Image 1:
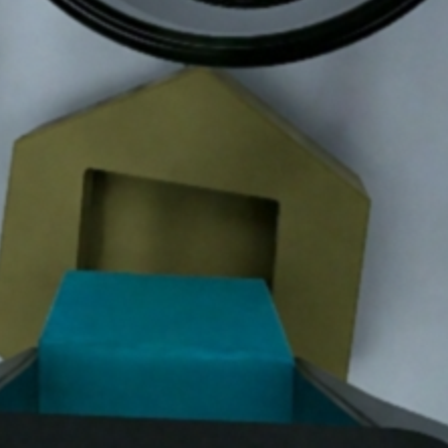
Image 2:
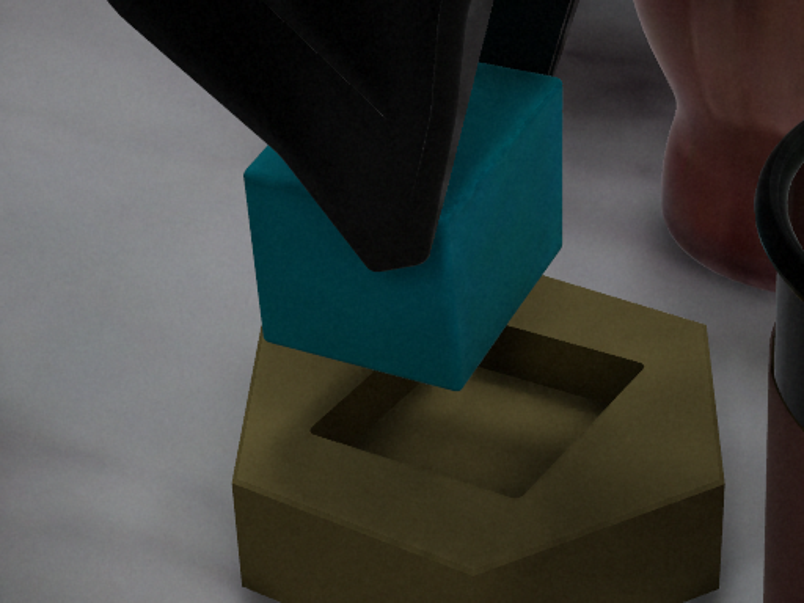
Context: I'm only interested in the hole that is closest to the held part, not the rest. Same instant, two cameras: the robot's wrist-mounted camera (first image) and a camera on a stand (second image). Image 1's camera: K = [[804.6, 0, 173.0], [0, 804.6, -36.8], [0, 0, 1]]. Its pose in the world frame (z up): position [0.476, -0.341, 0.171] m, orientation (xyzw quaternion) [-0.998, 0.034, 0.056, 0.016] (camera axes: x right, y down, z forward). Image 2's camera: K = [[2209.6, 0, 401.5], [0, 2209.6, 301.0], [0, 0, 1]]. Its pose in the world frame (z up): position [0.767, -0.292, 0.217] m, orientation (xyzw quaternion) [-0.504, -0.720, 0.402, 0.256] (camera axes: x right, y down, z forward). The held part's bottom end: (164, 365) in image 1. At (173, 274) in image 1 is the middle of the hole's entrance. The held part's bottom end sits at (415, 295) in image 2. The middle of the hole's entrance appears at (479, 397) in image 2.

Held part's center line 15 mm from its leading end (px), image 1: (166, 400)
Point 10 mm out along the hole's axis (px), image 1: (168, 290)
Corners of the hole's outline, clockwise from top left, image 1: (86, 167), (289, 201), (264, 386), (61, 346)
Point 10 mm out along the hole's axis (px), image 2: (478, 353)
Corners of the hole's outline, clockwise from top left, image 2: (307, 431), (449, 302), (646, 365), (513, 506)
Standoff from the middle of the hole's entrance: 20.1 mm
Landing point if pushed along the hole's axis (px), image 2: (419, 384)
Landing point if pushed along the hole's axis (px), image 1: (174, 326)
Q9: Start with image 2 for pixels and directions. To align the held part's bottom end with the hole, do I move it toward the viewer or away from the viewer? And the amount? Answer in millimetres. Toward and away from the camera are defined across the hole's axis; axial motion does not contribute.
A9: Toward, 5.0 mm
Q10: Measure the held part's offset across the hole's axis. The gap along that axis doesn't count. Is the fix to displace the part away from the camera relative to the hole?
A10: No
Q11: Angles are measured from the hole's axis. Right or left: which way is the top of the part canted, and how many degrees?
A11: Left, 3 degrees
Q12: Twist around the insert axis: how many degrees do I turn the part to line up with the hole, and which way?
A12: 4°, clockwise
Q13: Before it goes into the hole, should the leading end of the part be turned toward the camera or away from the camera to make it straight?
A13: toward
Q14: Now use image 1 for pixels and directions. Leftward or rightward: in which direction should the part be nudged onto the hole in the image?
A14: Leftward
